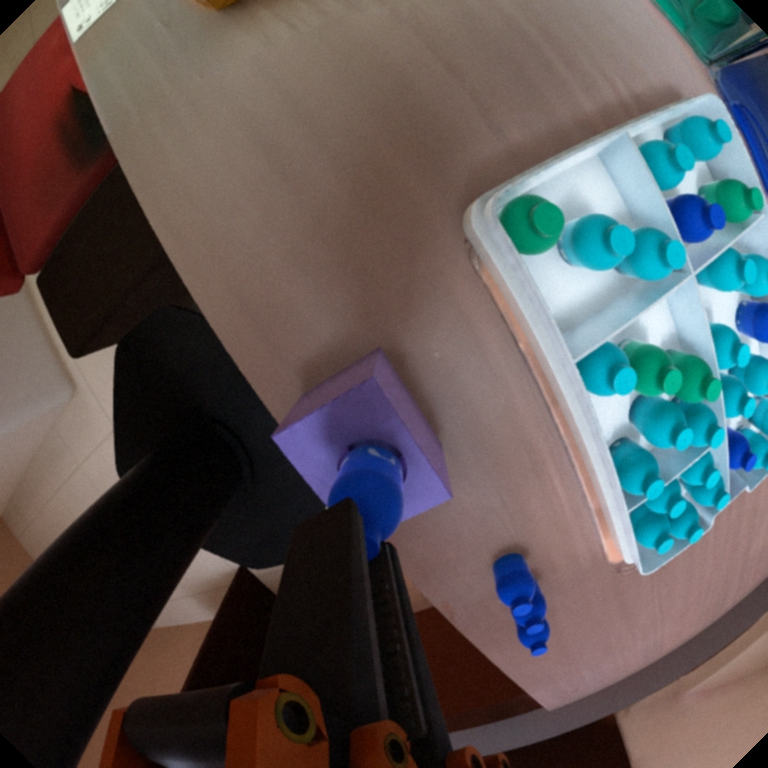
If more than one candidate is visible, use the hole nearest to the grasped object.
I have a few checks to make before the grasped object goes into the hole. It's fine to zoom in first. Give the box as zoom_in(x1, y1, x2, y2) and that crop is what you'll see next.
zoom_in(310, 410, 440, 540)
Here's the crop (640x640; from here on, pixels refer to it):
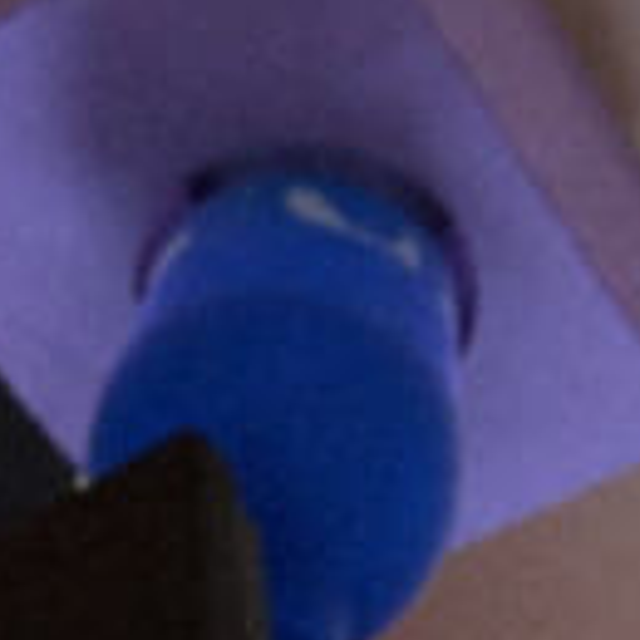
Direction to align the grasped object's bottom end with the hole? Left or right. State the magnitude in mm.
0.0 mm
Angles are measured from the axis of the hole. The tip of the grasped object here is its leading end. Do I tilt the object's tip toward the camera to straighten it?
No.
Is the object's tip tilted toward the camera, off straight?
Yes.
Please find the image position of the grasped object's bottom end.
(305, 299)
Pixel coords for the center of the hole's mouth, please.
(305, 295)
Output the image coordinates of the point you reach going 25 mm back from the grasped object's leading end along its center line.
(266, 510)
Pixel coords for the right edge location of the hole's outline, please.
(477, 318)
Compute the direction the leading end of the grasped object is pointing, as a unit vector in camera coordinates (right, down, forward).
[0.07, -0.35, 0.93]
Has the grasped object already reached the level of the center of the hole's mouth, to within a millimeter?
yes
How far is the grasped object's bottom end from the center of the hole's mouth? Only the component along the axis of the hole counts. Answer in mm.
0.9 mm
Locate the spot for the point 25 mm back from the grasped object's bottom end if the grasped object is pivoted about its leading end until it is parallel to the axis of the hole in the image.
(277, 497)
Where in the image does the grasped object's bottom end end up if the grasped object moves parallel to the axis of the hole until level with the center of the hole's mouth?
(306, 293)
